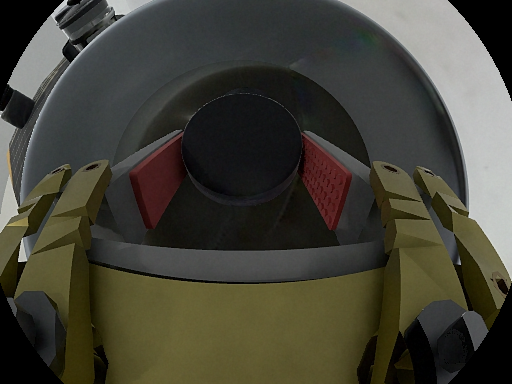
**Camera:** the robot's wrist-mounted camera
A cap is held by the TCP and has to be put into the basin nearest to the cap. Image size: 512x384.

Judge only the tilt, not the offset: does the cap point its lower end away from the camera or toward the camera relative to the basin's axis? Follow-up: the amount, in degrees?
toward, 8°

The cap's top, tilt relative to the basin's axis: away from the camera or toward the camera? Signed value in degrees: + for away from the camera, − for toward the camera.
8

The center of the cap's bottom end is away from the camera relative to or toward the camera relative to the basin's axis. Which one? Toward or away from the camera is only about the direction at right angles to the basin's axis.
toward

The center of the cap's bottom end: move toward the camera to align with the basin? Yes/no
no

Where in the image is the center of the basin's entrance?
[239, 153]

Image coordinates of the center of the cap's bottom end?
[242, 150]

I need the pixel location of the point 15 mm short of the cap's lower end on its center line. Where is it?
[241, 134]

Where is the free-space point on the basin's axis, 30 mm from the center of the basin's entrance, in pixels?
[237, 130]

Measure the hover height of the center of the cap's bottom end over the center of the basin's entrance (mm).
14 mm

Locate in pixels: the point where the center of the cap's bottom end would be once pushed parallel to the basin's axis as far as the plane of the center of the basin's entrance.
[242, 159]

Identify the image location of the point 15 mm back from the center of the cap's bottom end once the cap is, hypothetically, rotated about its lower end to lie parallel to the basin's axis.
[242, 138]

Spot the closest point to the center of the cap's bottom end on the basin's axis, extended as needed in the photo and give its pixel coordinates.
[238, 143]
